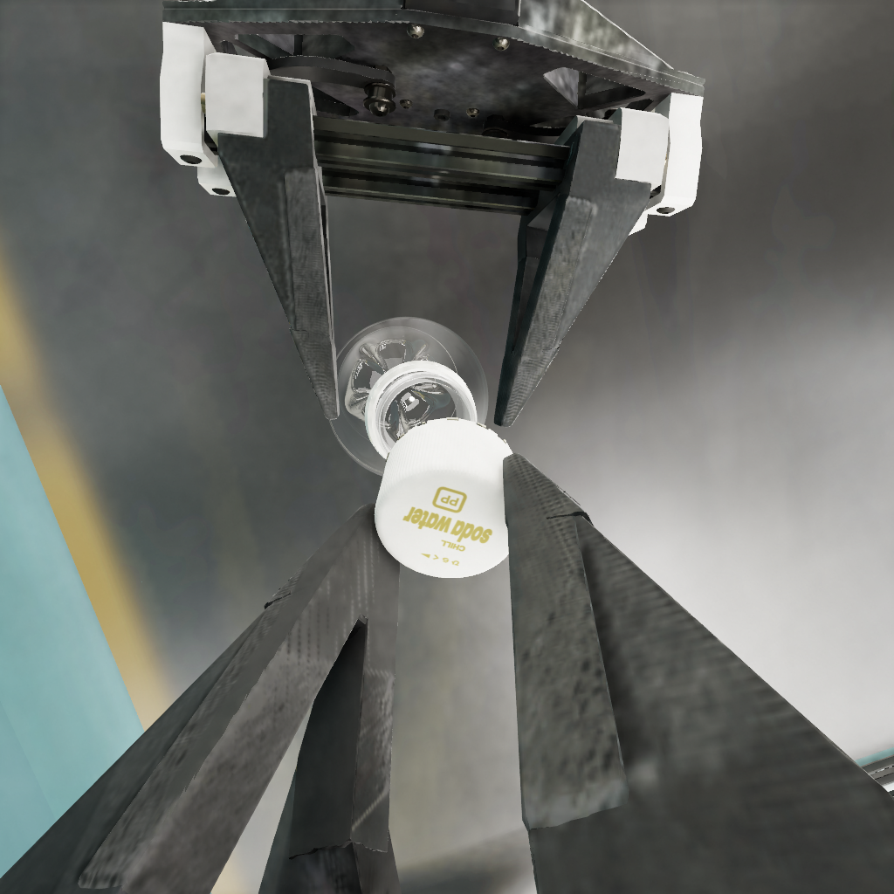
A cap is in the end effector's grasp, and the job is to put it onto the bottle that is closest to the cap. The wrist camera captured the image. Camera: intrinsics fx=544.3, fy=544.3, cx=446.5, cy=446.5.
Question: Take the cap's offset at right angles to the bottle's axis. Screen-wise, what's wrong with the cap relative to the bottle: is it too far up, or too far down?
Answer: It's too far down on the screen.

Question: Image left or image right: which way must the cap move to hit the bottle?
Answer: Image left

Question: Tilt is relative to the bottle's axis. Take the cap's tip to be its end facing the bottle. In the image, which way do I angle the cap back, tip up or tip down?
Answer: Tip down

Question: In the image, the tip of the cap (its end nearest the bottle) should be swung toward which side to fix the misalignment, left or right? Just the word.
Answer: left

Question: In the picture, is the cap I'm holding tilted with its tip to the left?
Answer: No
